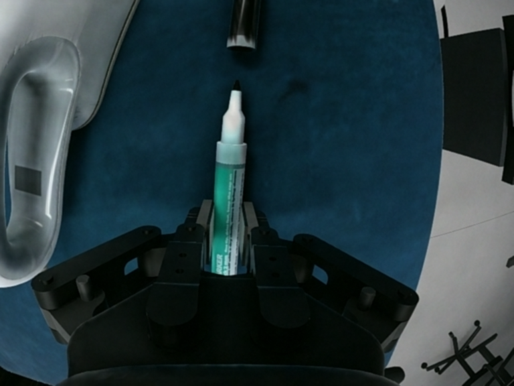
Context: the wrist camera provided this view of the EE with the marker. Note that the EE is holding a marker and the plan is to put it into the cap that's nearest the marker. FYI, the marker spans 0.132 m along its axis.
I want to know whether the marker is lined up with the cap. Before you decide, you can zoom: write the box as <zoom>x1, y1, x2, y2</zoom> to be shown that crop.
<zoom>170, 30, 290, 150</zoom>
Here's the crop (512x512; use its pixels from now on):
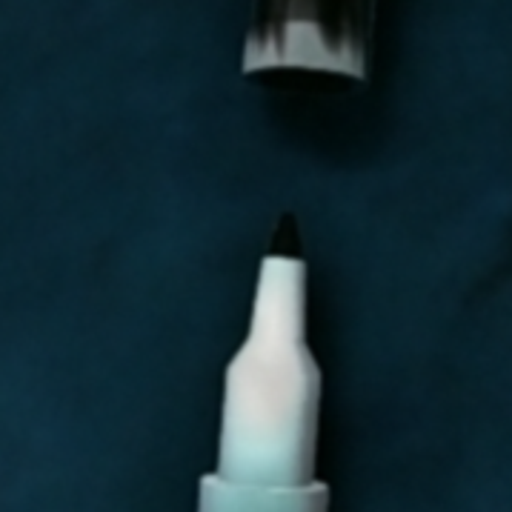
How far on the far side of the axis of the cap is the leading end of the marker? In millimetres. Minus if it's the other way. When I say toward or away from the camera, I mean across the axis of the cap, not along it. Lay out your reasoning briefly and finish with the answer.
Leading end at (288, 213), cap at (305, 82)
Gap along the axis ≈ 17.7 mm
Pushed straight in, it lands at (302, 78)
Its miss has a component of 4.1 px toward the camera
Scale that way ≈ 1.78 px/mm
Offset = 4.1 / 1.78 = 2.3 mm
Answer: -2.3
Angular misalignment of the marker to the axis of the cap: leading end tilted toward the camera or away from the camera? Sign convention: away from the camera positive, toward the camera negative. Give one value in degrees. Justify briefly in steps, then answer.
If it were straight, the marker would be seen about 83° from end-on
It's seen about 83° from end-on
Its back end leans 83 - 83 = 0°
Answer: 0
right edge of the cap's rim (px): (354, 87)
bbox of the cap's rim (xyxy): [256, 70, 354, 93]
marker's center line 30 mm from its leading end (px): (267, 450)
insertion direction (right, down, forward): [0.10, -0.95, -0.30]
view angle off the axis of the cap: 77°
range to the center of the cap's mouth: 14.7 cm
